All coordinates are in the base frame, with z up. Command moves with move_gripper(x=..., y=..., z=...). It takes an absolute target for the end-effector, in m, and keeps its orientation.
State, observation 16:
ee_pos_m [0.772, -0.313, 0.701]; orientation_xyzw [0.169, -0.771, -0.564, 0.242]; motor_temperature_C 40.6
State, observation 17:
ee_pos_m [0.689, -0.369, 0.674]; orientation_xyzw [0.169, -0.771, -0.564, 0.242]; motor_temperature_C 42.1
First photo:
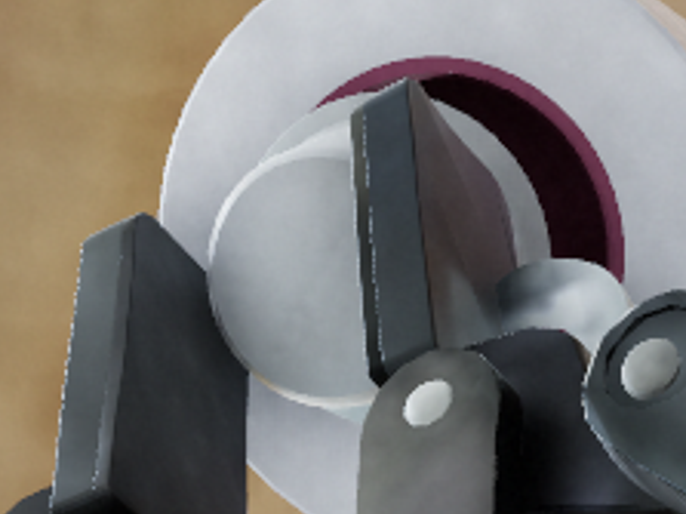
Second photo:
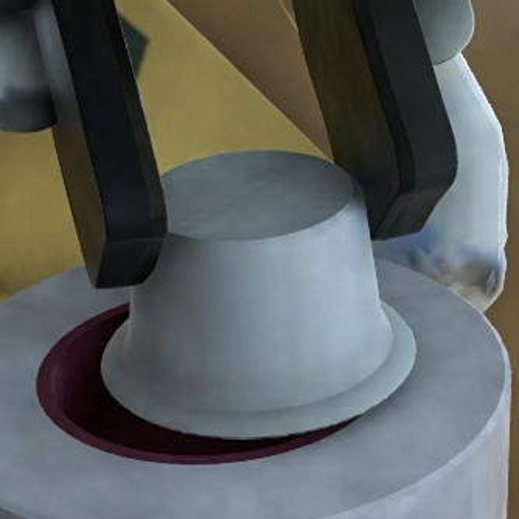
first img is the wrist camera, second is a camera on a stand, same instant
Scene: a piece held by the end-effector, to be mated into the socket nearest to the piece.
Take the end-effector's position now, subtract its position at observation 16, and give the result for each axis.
[-0.083, -0.056, -0.027]
